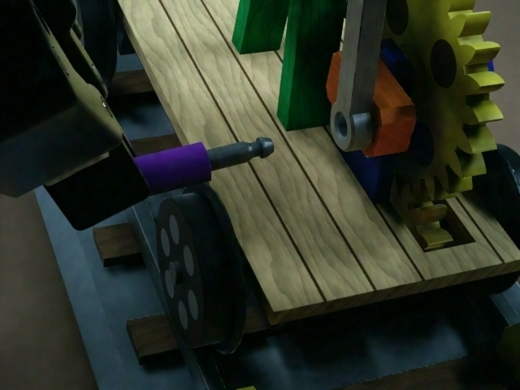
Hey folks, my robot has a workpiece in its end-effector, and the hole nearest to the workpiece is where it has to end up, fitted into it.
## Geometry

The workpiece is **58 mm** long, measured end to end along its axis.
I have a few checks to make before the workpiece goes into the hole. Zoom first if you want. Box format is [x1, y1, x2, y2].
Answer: [190, 40, 420, 270]
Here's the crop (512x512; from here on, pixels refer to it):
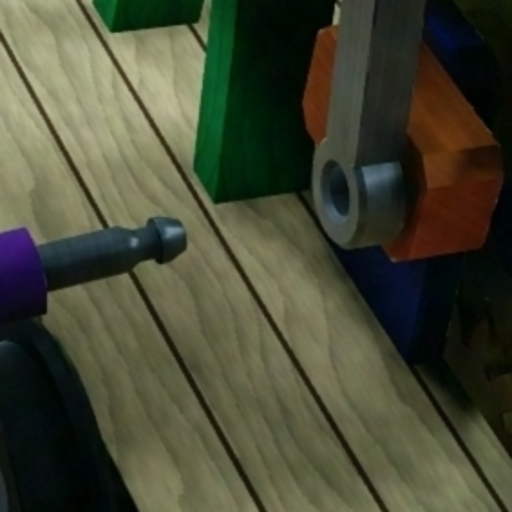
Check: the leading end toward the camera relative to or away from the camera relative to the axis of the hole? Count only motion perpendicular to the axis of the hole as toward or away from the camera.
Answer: away
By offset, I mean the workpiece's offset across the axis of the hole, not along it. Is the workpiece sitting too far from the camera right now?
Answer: Yes
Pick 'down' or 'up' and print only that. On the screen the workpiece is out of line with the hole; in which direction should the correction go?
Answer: up
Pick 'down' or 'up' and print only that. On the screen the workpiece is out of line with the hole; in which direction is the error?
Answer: down
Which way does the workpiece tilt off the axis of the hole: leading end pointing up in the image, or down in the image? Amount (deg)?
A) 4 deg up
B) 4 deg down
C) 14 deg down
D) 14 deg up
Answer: A
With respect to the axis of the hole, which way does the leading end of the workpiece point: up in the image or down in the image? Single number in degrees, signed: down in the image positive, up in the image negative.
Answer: -4
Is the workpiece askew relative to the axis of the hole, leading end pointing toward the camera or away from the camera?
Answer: toward
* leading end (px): [181, 234]
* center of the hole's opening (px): [335, 191]
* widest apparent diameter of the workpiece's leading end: 42 px
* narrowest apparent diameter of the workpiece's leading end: 12 px
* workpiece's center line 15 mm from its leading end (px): [69, 262]
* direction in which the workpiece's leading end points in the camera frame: [0.93, -0.24, 0.27]
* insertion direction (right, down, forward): [0.93, -0.17, 0.34]
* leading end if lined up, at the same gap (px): [185, 216]
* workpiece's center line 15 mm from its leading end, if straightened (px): [69, 253]
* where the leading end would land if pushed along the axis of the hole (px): [330, 209]
